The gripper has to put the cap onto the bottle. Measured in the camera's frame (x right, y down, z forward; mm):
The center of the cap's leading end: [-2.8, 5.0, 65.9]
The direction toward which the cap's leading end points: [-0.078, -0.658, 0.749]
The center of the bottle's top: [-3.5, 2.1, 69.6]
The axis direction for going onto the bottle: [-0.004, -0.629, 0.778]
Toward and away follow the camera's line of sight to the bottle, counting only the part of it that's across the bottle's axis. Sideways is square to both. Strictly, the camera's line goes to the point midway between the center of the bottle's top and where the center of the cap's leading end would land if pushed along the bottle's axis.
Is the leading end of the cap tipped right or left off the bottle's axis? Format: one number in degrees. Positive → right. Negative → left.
-4

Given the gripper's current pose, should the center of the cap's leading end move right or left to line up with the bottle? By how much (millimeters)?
left, 0.7 mm

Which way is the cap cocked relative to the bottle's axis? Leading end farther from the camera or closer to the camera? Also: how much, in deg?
closer, 2 deg
